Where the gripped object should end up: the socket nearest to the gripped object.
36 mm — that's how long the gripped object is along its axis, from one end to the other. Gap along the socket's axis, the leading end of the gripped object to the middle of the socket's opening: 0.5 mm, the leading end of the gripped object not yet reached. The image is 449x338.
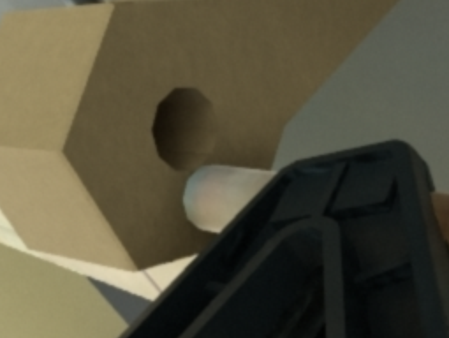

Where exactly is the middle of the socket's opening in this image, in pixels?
(185, 129)

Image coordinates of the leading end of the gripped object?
(204, 196)

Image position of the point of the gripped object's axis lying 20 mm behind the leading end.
(337, 216)

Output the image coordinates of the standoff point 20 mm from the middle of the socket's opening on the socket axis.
(319, 136)

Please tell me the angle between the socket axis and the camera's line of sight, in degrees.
40

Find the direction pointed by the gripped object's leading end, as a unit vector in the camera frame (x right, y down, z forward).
[-0.66, -0.06, 0.75]

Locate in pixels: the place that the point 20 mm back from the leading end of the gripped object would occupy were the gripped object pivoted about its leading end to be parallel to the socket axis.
(338, 212)

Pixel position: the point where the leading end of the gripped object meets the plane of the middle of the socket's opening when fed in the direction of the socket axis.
(201, 195)

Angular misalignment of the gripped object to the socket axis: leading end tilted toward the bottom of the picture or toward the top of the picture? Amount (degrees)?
1° up

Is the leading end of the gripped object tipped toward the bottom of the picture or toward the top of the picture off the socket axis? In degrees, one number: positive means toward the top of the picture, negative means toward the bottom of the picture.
1

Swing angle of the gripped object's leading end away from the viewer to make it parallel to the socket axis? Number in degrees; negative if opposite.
0

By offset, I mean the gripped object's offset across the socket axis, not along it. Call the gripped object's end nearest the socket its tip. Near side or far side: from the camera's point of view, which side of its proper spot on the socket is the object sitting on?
Far side
